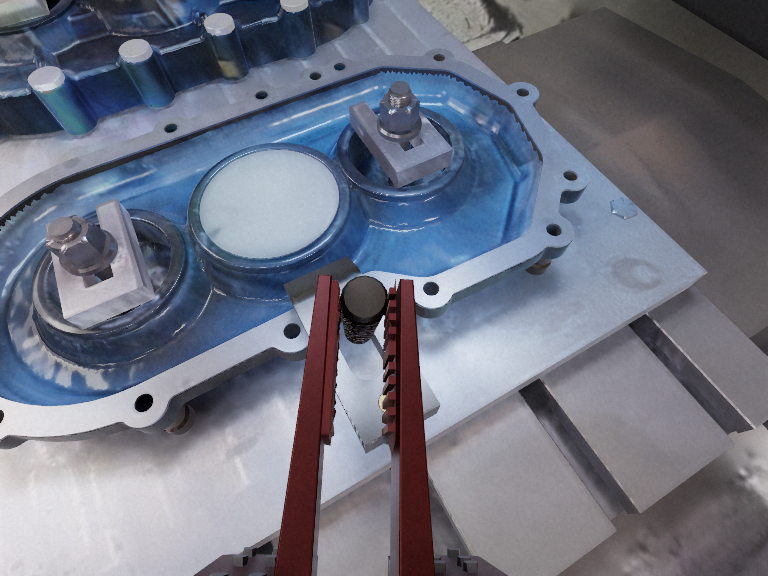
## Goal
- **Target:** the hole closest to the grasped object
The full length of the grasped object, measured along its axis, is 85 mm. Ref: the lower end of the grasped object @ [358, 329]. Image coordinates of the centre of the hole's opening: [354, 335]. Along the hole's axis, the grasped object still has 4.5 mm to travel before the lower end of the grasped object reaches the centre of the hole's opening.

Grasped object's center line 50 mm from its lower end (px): [361, 314]
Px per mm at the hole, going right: 2.0
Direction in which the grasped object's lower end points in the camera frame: [-0.08, 0.21, 0.98]
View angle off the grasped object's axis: 7°
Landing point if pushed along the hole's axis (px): [359, 332]

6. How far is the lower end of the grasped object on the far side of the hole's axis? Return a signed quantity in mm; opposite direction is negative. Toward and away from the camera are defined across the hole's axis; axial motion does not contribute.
1

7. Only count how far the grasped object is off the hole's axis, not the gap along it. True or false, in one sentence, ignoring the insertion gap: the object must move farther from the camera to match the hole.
False, it must not move farther from the camera.

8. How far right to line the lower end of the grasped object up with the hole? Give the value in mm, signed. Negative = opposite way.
-3

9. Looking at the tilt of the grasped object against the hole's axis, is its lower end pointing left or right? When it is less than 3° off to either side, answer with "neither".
neither

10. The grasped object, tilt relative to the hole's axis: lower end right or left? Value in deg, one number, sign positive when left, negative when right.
2

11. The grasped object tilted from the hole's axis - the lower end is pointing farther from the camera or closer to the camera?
Farther
